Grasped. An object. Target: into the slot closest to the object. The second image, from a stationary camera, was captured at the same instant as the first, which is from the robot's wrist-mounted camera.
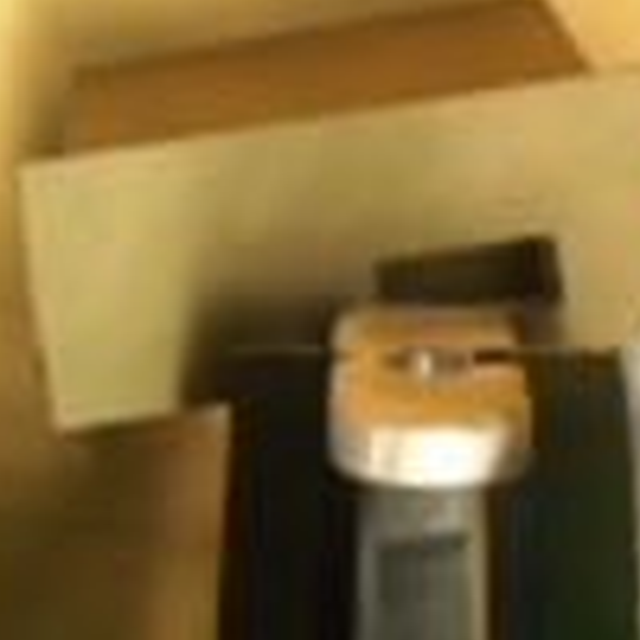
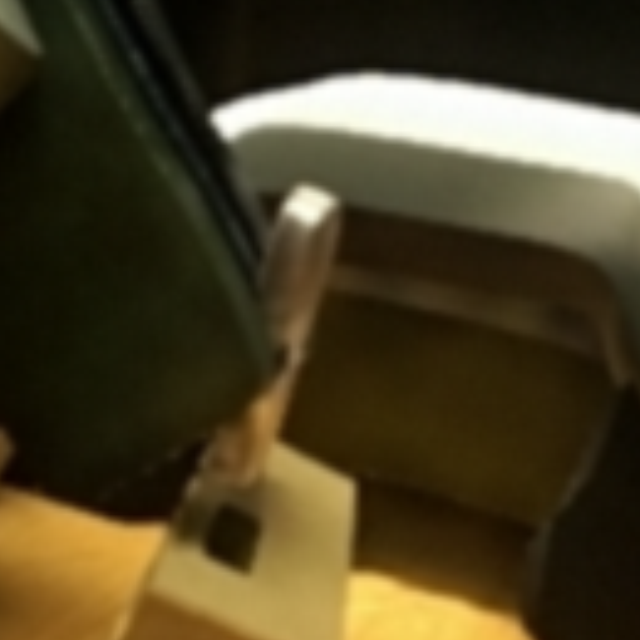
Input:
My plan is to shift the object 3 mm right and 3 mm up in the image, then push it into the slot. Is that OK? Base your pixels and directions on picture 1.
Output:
Not yet. Swing the object's tail end 11 deg up in the image, pivoting on its leading end. Twist it 10 deg counterclockwise, as seen from its tail end. Then make that move, and guide it straight in.
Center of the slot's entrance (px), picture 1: (469, 283)
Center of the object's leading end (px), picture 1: (420, 331)
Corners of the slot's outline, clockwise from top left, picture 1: (372, 261), (554, 233), (566, 305), (383, 334)
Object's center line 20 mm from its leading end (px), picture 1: (431, 431)
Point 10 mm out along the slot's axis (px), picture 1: (478, 290)
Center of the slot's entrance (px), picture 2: (234, 537)
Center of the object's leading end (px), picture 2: (235, 477)
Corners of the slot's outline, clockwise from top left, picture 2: (220, 500), (264, 521), (249, 578), (200, 554)
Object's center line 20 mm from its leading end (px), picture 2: (303, 246)
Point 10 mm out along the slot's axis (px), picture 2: (287, 439)
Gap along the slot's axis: 4 mm
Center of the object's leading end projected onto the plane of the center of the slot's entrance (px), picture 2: (217, 509)
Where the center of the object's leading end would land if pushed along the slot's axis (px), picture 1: (418, 327)
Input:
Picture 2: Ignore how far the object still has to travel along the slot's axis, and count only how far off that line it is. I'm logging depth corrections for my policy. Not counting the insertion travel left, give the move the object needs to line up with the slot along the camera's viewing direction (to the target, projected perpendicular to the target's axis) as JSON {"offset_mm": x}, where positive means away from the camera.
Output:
{"offset_mm": -3}
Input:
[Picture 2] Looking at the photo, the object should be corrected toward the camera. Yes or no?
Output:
Yes
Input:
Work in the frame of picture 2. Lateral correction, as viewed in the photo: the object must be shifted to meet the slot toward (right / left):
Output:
Right
